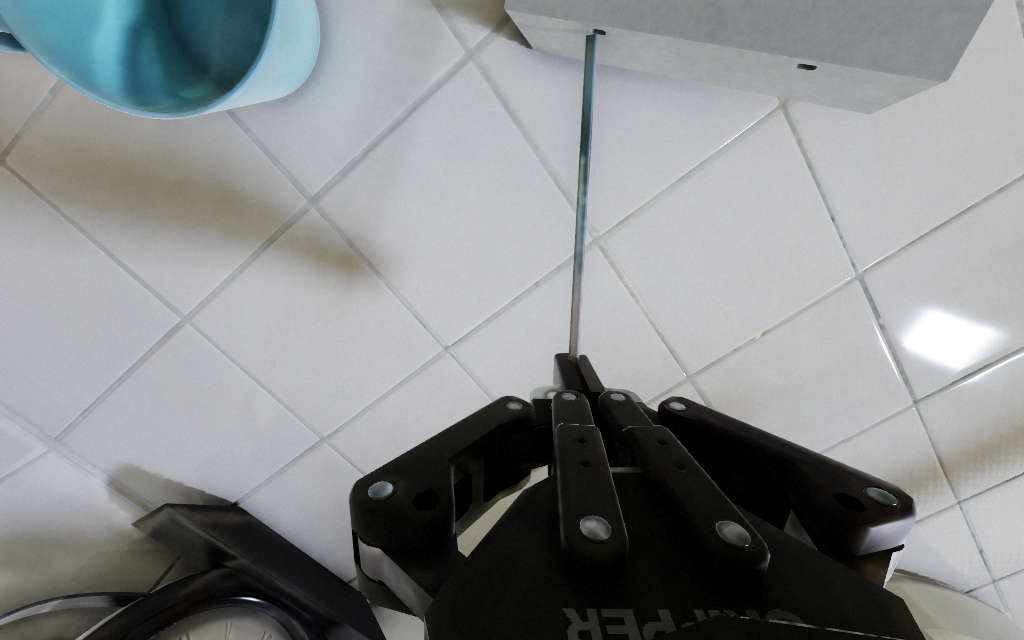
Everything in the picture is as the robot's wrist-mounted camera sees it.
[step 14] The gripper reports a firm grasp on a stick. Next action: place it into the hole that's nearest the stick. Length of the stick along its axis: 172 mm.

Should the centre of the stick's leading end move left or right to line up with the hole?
right
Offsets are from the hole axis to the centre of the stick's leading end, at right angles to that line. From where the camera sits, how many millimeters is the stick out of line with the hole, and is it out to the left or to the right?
1.8 mm, to the left
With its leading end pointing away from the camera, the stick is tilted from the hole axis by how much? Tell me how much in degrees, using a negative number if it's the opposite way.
13
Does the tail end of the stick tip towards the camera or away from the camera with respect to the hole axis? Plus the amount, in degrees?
towards, 13°
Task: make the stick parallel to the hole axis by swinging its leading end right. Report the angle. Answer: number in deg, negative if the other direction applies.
13
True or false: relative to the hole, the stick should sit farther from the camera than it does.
False
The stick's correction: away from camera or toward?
Toward the camera.
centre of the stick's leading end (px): (591, 36)
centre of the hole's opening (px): (597, 31)
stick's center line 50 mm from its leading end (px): (584, 173)
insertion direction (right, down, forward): [0.25, -0.90, -0.35]
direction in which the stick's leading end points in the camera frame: [0.03, -0.99, -0.12]
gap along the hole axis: 1.3 mm
